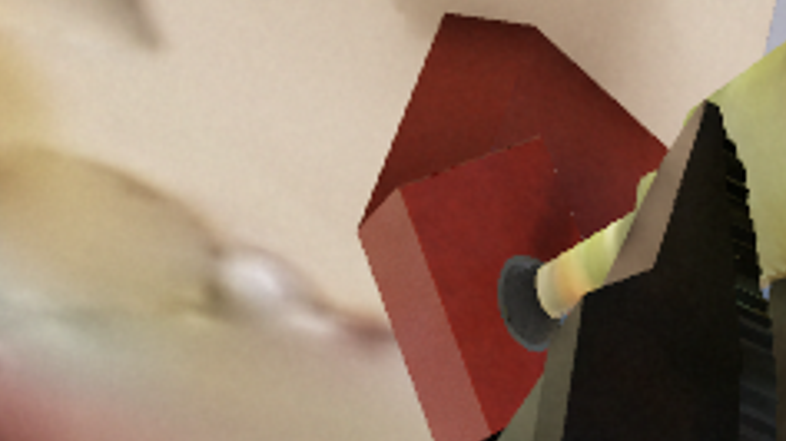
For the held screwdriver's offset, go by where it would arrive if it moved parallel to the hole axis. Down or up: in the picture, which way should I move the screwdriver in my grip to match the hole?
down
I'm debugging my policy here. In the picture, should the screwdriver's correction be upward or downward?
Downward
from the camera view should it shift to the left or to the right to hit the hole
to the left
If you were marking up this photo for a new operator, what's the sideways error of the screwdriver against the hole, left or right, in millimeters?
Right, 1.9 mm
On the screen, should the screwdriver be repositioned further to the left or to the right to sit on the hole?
It should be repositioned further to the left.
